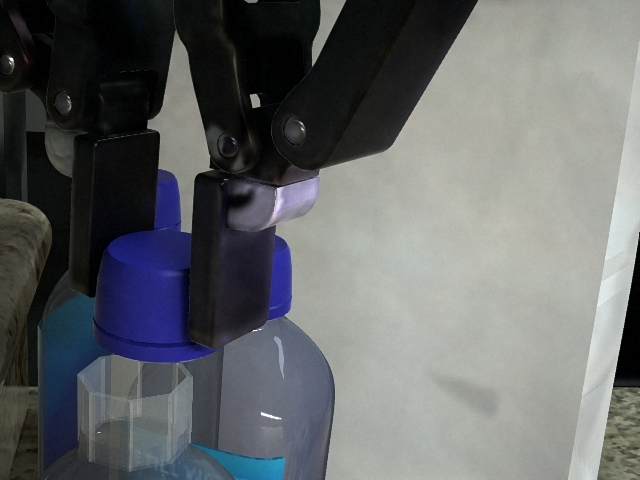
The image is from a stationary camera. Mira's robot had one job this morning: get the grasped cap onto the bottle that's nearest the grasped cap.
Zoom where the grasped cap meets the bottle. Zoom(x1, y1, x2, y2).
zoom(0, 160, 320, 480)
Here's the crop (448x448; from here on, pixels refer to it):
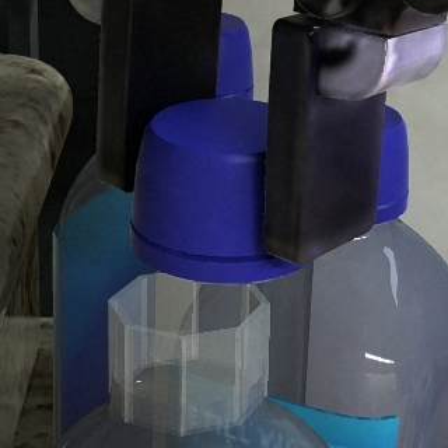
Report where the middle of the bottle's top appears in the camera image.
(189, 301)
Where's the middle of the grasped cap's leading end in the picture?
(226, 245)
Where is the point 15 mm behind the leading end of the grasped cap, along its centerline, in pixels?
(229, 161)
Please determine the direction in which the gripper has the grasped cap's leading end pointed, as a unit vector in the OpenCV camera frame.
[-0.08, 0.94, 0.34]
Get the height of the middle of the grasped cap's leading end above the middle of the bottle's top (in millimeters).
8.0
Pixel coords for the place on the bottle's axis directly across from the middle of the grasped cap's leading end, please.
(190, 257)
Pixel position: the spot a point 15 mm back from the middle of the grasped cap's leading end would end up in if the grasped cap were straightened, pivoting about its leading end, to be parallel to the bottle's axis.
(229, 161)
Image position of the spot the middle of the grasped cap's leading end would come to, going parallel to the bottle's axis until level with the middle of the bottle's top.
(225, 288)
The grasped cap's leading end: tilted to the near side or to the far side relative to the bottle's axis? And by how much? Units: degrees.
1 deg to the far side
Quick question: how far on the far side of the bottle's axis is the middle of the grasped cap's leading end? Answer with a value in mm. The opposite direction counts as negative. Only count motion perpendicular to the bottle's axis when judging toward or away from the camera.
4.8
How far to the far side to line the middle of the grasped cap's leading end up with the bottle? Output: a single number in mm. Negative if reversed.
-4.8
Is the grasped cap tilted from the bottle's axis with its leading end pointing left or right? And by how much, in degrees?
0 deg
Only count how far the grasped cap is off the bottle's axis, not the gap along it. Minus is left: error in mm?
5.9 mm
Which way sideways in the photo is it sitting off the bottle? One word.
right
